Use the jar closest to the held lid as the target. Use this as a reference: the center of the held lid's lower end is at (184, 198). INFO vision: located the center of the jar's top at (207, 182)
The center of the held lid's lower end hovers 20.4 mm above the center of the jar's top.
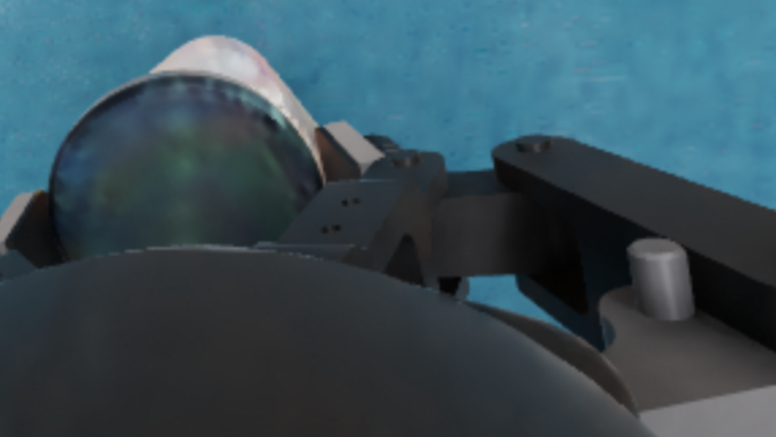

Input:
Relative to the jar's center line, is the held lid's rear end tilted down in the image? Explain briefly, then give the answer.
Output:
Leading end at (184, 198)
10 mm back along its center line: (185, 212)
If it were straight, that would be at (184, 207)
The difference has a component of 6.0 px down in the image
At about 4.1 px/mm, that's 6.0 / 4.1 = 1.5 mm
Its rear end leans asin(1.5 / 10) = 9° that way, so its leading end points up in the image
Answer: yes

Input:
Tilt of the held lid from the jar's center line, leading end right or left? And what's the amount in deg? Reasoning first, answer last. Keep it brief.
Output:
Leading end at (184, 198)
10 mm back along its center line: (185, 212)
If it were straight, that would be at (184, 207)
The difference has a component of 0.6 px right
At about 4.18 px/mm, that's 0.6 / 4.18 = 0.1 mm
Its rear end leans asin(0.1 / 10) = 1° that way, so its leading end points left
Answer: 1 degree left
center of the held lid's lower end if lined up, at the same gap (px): (210, 196)
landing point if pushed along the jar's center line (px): (184, 184)
